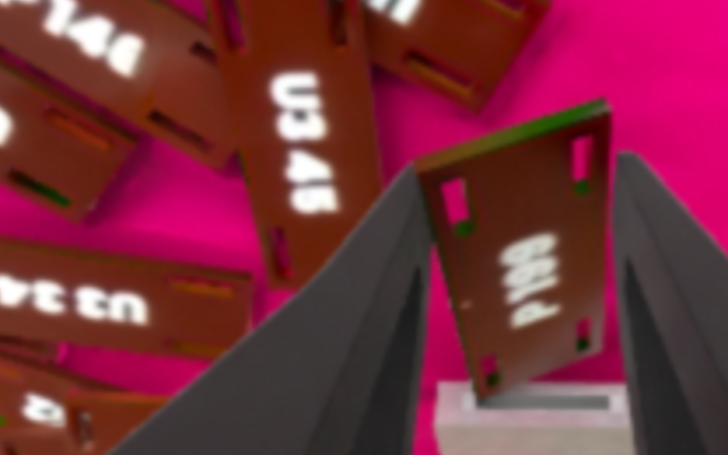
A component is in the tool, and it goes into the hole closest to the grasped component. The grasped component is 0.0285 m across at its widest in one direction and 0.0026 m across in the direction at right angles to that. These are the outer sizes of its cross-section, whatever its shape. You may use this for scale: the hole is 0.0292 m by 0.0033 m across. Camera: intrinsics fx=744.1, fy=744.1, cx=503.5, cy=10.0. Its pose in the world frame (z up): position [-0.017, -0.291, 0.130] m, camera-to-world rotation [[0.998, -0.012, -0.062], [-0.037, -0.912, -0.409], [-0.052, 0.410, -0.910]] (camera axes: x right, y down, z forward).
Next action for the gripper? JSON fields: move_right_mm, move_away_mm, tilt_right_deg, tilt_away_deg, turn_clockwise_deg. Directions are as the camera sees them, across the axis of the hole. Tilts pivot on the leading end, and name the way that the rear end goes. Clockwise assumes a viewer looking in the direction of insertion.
{"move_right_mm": 0.4, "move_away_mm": -2.1, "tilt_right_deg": 1, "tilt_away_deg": 7, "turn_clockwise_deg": 21}

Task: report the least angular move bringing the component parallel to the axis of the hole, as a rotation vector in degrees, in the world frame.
[-7, 0, 0]

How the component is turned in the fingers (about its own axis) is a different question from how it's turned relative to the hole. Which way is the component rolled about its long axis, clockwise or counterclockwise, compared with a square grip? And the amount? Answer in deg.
Counterclockwise, 19.8 degrees

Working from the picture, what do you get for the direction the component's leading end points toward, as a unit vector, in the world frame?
[0.02, -0.95, -0.32]

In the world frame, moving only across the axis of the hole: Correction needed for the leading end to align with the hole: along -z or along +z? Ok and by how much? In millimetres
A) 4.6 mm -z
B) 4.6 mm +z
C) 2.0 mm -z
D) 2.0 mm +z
D
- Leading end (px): (538, 369)
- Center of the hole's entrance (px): (542, 402)
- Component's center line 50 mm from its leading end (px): (525, 246)
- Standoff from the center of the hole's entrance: 9.4 mm
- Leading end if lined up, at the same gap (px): (540, 379)
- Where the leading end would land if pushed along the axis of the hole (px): (539, 392)
